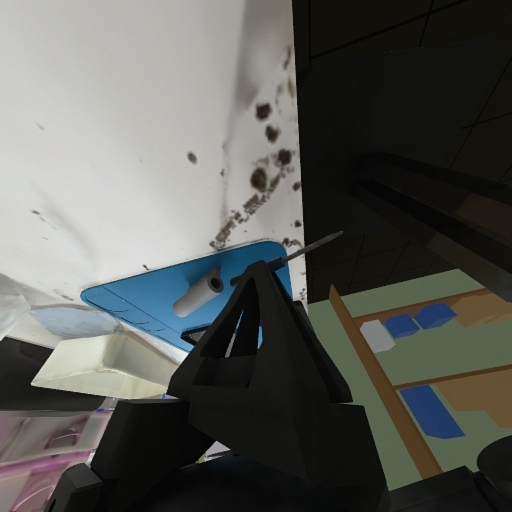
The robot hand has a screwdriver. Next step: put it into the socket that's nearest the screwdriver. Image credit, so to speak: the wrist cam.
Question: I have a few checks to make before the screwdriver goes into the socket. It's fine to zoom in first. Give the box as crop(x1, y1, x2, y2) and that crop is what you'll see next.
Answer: crop(170, 230, 270, 330)
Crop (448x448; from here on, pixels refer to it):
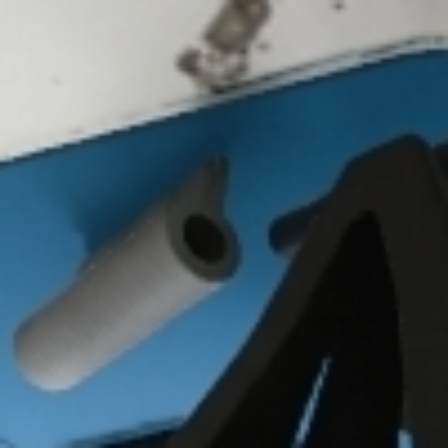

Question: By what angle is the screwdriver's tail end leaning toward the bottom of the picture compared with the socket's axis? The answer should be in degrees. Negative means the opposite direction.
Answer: 8

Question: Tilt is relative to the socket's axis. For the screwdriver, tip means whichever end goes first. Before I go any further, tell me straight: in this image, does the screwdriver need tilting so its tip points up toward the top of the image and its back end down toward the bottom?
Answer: No
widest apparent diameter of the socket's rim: 55 px
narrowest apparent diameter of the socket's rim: 37 px
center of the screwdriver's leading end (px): (281, 240)

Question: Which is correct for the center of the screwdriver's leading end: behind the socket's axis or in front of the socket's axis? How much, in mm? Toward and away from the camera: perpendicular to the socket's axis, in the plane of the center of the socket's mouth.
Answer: 7 mm behind
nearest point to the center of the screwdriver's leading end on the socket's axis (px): (236, 215)
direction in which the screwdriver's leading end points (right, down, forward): [-0.79, 0.40, 0.46]
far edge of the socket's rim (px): (220, 228)
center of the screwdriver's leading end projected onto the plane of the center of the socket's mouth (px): (250, 261)

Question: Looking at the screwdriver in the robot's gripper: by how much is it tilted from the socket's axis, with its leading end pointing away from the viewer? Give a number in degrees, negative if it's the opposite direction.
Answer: 5

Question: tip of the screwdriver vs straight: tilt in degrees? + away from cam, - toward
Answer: +5°
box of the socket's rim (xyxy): [182, 214, 226, 263]
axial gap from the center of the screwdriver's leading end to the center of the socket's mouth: 8 mm
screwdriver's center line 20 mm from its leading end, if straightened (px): (362, 184)
